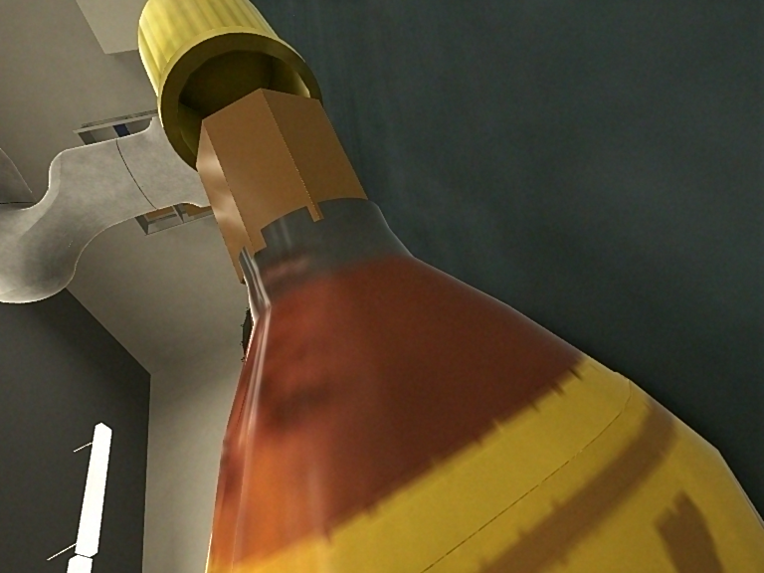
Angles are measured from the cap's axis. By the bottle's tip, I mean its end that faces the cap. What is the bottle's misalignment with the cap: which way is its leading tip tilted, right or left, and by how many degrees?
Right, 6 degrees

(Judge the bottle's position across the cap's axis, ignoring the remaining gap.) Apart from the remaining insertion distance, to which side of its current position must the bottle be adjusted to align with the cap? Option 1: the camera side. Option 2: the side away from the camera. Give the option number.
2

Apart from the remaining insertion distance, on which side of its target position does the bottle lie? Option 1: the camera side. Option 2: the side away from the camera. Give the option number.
1

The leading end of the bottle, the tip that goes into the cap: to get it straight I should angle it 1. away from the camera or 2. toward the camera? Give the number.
1

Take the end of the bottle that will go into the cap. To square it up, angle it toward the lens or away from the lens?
Away from the lens

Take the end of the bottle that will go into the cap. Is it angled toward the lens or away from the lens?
Toward the lens
